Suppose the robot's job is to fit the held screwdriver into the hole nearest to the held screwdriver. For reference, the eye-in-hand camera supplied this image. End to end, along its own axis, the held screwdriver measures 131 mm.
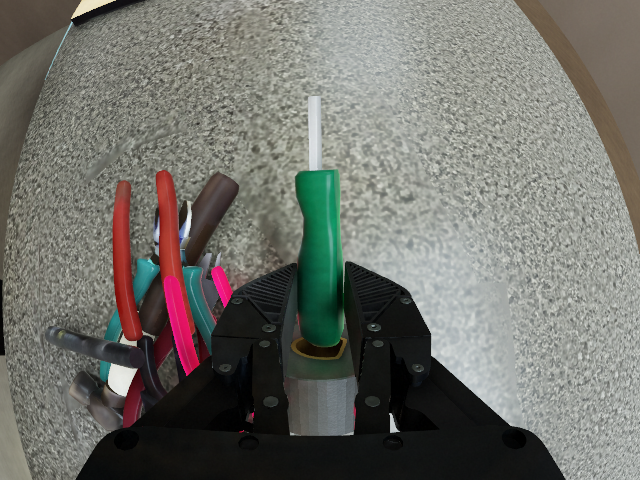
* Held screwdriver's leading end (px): [323, 342]
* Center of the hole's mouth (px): [321, 346]
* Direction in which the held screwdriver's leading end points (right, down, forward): [0.03, 0.97, 0.24]
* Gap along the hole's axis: 5 mm
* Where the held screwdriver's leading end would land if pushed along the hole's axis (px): [324, 349]
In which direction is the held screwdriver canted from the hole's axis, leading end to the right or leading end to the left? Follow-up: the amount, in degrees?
Right, 1 deg
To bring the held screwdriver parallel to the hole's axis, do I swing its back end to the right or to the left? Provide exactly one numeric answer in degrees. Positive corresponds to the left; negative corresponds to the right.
-1
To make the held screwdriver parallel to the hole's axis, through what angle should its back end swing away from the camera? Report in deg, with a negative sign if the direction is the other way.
5
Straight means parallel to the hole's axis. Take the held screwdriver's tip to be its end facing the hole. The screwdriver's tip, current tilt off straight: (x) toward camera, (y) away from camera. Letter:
y
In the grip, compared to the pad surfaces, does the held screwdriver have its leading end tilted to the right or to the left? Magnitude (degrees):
Right, 2 deg
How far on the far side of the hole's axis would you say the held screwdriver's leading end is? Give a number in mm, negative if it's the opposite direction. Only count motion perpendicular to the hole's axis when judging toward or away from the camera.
-4
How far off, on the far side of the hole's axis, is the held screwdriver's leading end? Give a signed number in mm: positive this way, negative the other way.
-4
